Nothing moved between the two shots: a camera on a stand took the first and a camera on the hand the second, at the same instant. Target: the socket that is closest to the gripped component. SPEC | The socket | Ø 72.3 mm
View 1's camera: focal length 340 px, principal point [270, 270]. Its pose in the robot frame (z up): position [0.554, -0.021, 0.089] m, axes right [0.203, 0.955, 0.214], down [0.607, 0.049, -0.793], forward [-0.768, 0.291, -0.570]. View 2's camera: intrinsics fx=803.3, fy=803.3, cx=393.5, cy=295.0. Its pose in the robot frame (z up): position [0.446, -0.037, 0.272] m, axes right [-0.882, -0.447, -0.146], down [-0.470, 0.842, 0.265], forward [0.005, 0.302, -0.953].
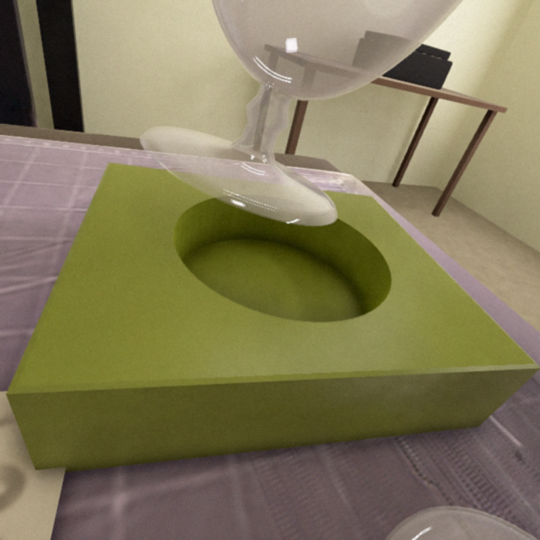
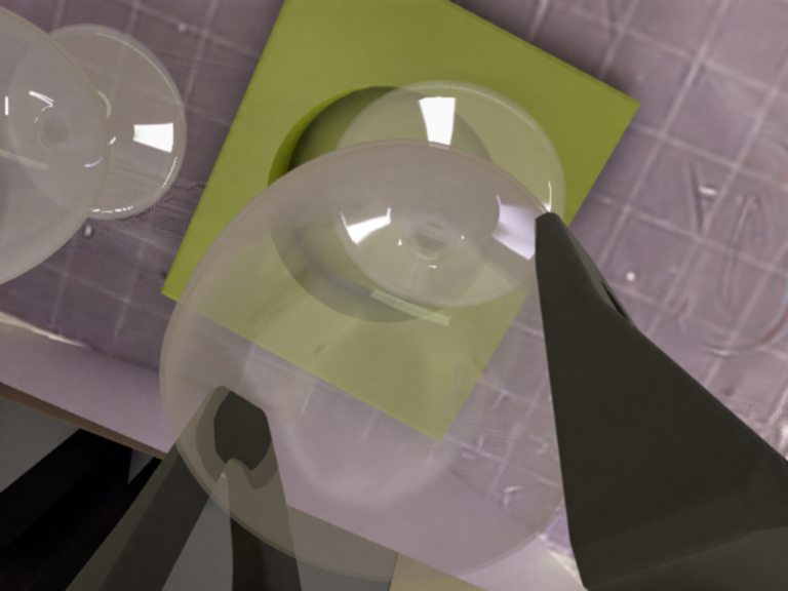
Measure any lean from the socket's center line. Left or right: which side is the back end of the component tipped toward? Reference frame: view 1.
Right
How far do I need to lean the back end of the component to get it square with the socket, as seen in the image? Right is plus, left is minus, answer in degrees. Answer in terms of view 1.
-9°
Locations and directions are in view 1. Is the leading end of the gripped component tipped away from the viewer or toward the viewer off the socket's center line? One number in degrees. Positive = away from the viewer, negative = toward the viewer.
-7
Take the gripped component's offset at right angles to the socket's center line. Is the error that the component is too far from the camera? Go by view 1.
Yes
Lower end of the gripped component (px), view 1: [245, 175]
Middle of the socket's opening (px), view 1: [285, 243]
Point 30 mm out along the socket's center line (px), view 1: [311, 155]
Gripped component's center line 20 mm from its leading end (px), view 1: [268, 113]
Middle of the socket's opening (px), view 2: [381, 209]
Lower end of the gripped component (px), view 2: [444, 200]
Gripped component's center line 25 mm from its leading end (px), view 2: [432, 234]
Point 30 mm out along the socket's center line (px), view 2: [363, 227]
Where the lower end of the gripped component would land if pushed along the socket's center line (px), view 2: [448, 192]
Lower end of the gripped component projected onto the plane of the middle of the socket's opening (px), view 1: [237, 216]
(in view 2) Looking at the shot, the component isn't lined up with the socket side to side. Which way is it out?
Right
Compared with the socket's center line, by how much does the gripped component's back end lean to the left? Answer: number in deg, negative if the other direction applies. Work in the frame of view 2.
+2
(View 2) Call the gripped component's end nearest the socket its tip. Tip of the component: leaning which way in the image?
Right
